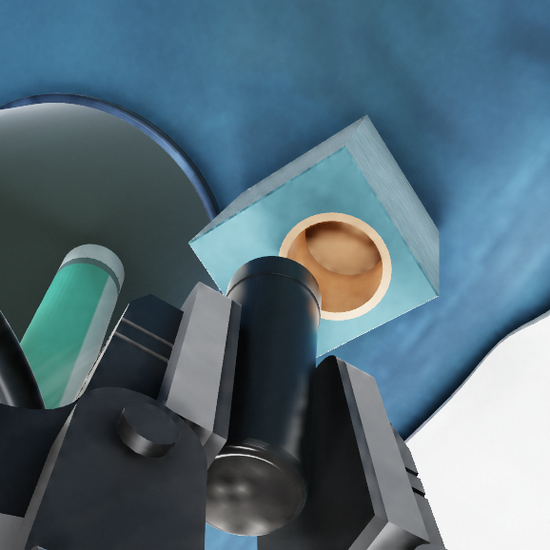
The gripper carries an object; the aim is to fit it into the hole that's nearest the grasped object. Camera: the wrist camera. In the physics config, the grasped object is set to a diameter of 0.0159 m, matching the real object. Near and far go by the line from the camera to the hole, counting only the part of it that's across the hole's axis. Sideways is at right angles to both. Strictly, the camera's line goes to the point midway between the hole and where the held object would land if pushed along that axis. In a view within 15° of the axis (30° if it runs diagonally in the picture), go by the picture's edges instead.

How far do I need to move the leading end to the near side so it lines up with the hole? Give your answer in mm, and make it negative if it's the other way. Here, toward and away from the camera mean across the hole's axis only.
+3.3
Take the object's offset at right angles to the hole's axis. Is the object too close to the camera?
No.
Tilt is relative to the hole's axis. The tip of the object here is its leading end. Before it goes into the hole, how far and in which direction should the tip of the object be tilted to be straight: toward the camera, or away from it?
5° away from the camera
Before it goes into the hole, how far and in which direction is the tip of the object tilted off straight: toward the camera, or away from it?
5° toward the camera
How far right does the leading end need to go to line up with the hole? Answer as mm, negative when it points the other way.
+7.2
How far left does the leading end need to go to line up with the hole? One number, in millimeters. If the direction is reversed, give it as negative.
-7.2
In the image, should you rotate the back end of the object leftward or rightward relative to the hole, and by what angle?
Leftward, 10°
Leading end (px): [274, 296]
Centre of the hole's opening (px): [333, 267]
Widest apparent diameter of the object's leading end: 94 px
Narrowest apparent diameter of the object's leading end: 80 px
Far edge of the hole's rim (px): [313, 307]
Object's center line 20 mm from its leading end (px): [263, 367]
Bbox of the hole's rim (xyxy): [286, 221, 382, 312]
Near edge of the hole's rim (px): [354, 226]
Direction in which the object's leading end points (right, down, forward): [0.09, -0.45, 0.89]
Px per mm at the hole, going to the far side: 5.0
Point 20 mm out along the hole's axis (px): [316, 308]
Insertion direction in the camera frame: [0.22, -0.30, 0.93]
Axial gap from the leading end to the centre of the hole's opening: 16.1 mm
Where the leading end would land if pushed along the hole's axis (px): [292, 265]
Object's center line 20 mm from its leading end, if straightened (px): [244, 348]
